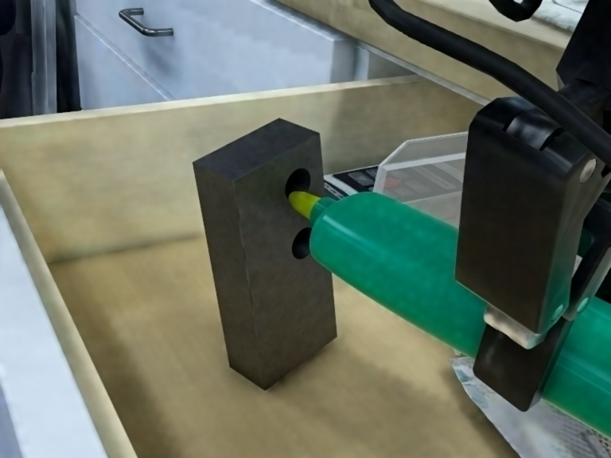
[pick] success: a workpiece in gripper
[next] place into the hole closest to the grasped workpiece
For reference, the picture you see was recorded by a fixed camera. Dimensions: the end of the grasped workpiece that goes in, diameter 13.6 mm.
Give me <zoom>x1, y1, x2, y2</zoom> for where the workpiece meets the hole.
<zoom>210, 130, 360, 280</zoom>
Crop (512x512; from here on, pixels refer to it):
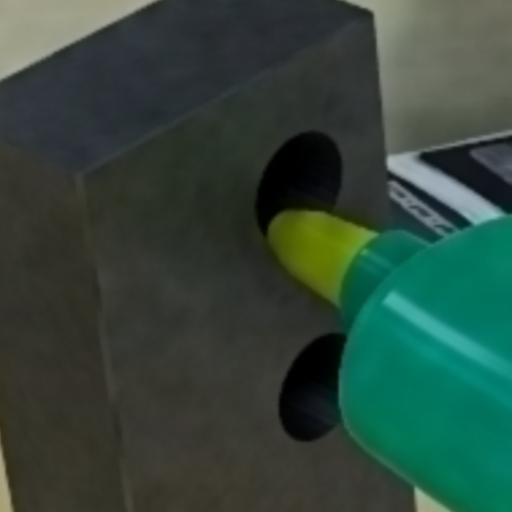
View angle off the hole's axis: 50 degrees
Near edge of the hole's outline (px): (263, 172)
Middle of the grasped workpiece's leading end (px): (281, 228)
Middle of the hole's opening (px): (299, 189)
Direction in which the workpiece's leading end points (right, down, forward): [-0.69, -0.39, 0.62]
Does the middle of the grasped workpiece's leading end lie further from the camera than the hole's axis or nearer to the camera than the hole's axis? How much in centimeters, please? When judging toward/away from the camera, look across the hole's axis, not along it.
0.25 cm nearer
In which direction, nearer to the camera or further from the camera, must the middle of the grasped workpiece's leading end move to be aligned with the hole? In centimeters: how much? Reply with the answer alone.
0.25 cm further
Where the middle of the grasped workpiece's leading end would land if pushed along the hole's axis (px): (269, 223)
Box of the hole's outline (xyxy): [255, 131, 342, 246]
